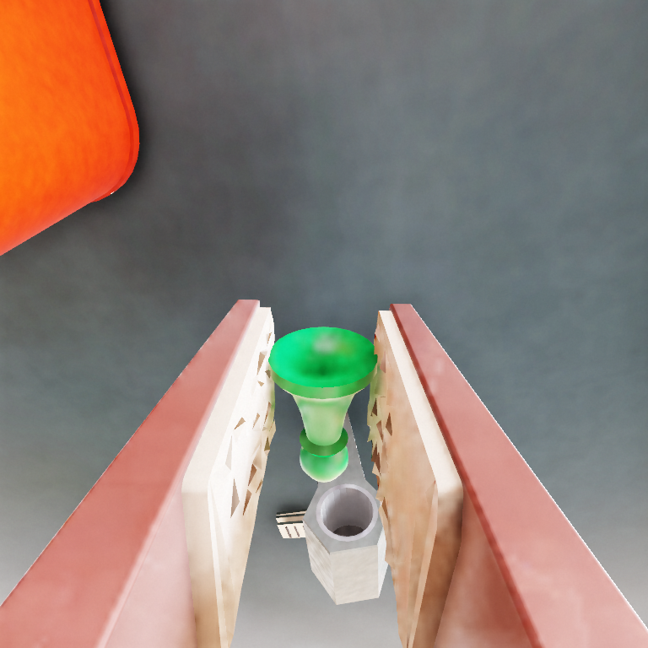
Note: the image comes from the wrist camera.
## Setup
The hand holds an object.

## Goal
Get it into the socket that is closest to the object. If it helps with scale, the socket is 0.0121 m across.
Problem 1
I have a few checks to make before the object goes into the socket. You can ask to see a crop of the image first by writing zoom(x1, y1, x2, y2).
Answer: zoom(90, 260, 460, 630)
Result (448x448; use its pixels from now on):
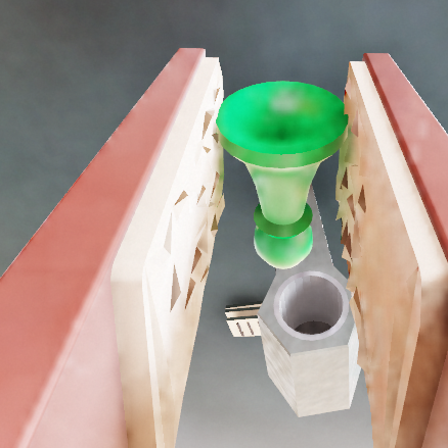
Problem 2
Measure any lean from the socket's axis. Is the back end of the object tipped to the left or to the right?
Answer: right
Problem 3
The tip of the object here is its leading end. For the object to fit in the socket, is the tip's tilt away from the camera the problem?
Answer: No
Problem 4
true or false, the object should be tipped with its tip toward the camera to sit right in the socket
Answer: false
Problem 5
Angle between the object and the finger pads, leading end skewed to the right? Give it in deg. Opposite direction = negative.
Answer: 2
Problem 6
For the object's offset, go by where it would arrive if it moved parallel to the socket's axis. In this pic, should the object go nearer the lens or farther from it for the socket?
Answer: Farther
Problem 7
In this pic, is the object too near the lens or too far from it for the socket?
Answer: Too near
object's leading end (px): (283, 257)
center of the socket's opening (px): (311, 303)
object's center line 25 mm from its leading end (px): (282, 121)
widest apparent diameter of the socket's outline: 64 px
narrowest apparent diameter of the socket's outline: 59 px
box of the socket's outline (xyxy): [279, 275, 343, 334]
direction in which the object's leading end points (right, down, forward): [0.01, 0.87, 0.48]
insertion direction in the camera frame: [0.08, 0.84, 0.54]
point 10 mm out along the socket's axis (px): (308, 270)
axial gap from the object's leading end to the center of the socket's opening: 23 mm
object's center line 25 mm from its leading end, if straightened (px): (268, 130)
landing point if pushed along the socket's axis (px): (293, 339)
